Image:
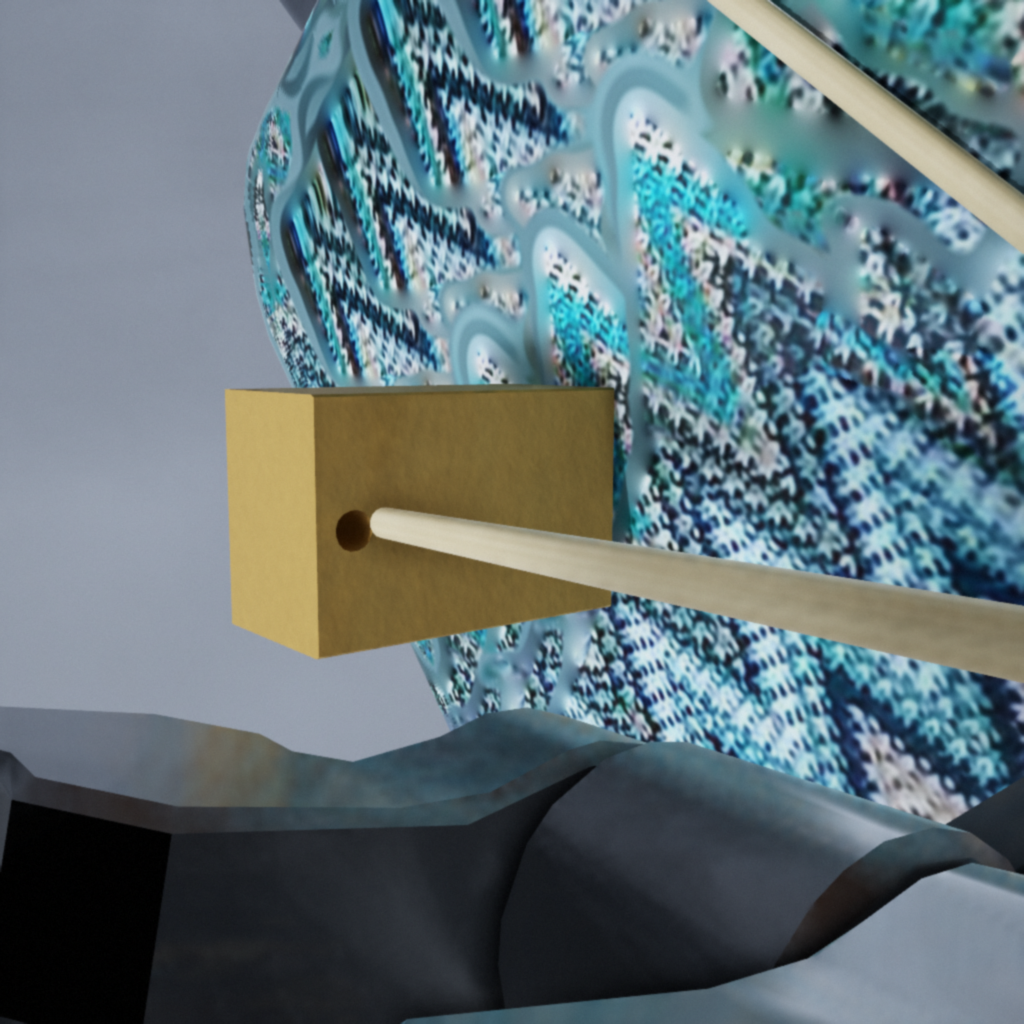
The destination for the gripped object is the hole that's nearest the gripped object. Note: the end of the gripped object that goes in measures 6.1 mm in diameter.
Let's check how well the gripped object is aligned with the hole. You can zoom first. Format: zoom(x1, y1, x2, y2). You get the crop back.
zoom(310, 370, 510, 570)
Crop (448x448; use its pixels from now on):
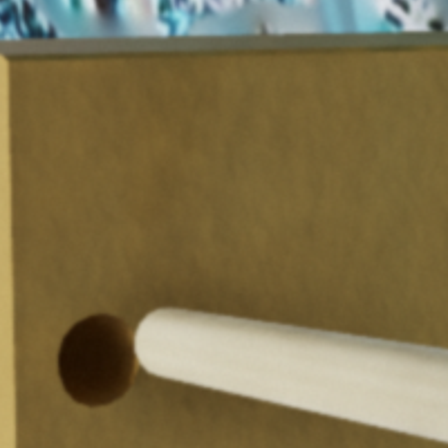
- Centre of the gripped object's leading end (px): (161, 341)
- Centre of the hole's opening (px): (99, 360)
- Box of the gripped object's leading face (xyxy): [130, 307, 192, 375]
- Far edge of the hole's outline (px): (138, 369)
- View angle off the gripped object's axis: 24°
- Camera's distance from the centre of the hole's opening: 23.6 cm
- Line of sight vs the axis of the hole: 32°
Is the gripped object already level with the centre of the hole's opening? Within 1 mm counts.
No
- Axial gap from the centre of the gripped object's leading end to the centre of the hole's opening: 10 mm
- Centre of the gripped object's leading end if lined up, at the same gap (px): (156, 373)
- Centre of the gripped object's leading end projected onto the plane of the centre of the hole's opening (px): (104, 328)
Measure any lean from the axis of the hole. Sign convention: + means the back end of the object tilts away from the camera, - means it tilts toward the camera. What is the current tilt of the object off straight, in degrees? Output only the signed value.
-9
